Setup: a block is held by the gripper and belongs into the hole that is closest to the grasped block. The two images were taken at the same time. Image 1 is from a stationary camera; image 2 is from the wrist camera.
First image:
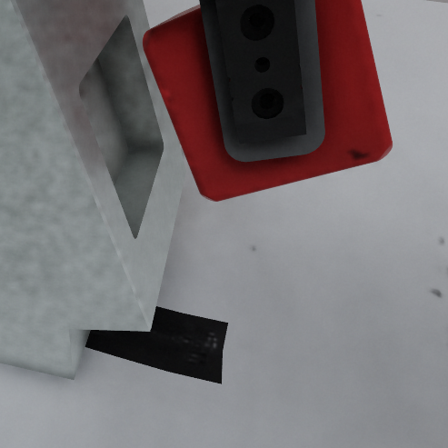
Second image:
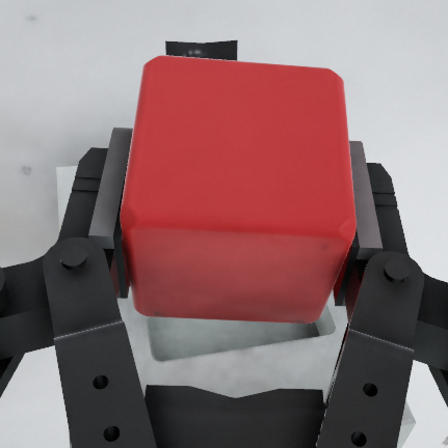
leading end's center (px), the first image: (187, 102)
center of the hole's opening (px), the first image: (131, 124)
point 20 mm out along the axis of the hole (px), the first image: (193, 115)
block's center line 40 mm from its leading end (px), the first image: (327, 53)
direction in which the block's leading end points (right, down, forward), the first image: [-0.88, 0.24, 0.40]
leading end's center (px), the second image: (230, 243)
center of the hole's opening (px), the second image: (229, 274)
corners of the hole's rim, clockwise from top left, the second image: (131, 220), (288, 204), (338, 333), (152, 363)
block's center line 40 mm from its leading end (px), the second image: (240, 155)
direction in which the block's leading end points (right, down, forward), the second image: [-0.10, 0.56, 0.82]
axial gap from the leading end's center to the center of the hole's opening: 19 mm
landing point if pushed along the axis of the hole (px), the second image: (226, 284)
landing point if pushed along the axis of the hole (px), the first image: (129, 111)
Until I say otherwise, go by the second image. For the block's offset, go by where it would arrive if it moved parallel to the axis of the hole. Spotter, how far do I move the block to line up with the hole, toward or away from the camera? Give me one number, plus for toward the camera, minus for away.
-4 mm
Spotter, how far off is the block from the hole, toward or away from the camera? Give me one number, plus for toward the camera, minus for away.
+4 mm
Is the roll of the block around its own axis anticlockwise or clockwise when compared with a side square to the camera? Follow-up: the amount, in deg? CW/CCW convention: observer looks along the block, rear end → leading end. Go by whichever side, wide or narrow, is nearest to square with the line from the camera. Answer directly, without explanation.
anticlockwise, 3.6 deg
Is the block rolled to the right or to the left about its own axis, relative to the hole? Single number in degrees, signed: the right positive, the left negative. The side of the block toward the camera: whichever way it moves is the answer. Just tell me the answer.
-13.5
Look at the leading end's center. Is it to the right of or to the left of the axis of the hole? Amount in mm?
0 mm
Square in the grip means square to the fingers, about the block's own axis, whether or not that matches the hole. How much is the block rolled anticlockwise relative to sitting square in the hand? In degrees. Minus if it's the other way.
-0.4
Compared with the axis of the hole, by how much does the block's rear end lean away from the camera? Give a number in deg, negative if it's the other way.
-11.1
